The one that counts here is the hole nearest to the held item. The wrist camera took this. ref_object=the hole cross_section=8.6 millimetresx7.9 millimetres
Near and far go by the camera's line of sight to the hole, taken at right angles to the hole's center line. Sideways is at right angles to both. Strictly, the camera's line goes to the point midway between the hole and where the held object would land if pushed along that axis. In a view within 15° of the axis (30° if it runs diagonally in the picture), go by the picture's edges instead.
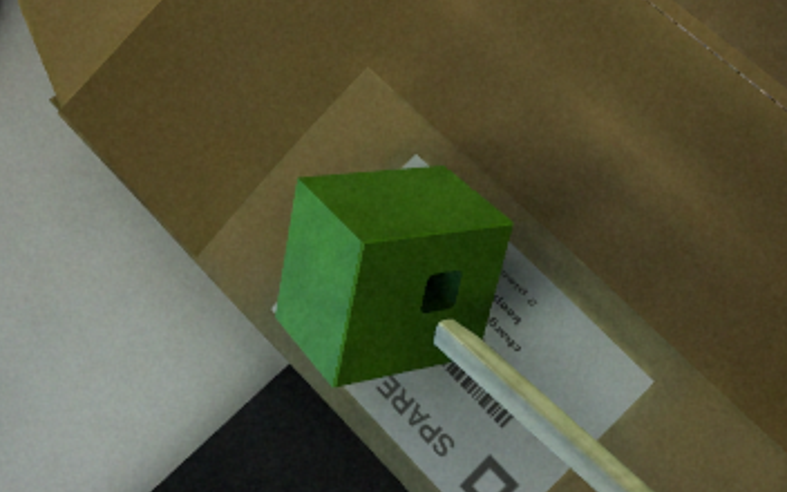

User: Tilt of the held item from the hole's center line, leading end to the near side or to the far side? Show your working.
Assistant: If it were straight, the held item would be seen about 50° from end-on
It's seen about 56° from end-on
Its tail end leans 56 - 50 = 6° to the far side, so its leading end points to the near side
Answer: near side
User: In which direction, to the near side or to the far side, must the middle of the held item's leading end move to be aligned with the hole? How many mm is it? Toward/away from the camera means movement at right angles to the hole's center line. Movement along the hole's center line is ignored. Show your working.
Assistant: Leading end at (442, 330), hole at (441, 291)
Gap along the axis ≈ 8.1 mm
Pushed straight in, it lands at (418, 305)
Its miss has a component of 6.7 px to the near side
Scale that way ≈ 3.6 px/mm
Offset = 6.7 / 3.6 = 1.9 mm
Answer: 1.9 mm to the far side
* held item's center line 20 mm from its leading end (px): (516, 396)
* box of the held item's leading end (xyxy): [432, 317, 450, 342]
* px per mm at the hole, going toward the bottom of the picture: 5.4
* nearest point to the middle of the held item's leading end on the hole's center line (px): (466, 315)
